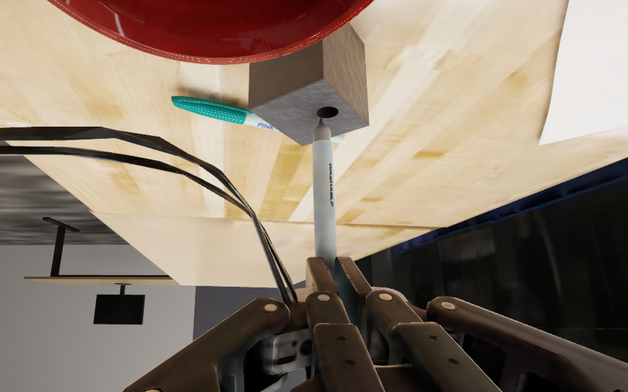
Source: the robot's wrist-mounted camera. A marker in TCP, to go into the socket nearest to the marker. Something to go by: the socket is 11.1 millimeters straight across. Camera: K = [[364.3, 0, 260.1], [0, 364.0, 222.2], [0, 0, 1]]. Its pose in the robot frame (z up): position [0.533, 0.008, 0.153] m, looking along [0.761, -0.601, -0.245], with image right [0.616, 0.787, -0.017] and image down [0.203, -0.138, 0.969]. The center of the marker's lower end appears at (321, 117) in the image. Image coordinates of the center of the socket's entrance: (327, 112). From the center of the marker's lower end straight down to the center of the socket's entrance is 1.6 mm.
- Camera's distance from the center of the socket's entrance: 19.6 cm
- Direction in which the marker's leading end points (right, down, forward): [0.01, -0.97, 0.23]
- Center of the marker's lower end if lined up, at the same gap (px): (327, 115)
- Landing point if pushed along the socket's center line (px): (321, 115)
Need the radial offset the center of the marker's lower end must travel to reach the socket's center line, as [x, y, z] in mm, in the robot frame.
[-0.3, 3.7, 0.0]
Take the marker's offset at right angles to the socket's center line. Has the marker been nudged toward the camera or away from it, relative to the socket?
Away from it
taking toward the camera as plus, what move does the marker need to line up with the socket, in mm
+2.0 mm
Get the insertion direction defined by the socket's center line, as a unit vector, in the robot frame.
[0.00, 0.00, -1.00]
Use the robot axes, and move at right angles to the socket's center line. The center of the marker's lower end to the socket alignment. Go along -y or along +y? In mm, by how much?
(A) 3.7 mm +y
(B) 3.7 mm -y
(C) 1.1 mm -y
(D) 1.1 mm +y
A
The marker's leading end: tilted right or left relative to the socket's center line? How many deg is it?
0°
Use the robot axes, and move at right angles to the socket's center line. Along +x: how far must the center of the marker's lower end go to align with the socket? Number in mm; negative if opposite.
-0.3
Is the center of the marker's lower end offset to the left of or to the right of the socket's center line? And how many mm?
3.2 mm left
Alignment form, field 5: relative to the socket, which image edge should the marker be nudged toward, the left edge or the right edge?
Right edge
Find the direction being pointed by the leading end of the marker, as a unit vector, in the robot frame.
[-0.01, 0.00, -1.00]
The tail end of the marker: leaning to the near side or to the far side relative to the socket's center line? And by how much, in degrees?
1° to the far side
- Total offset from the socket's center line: 3.7 mm
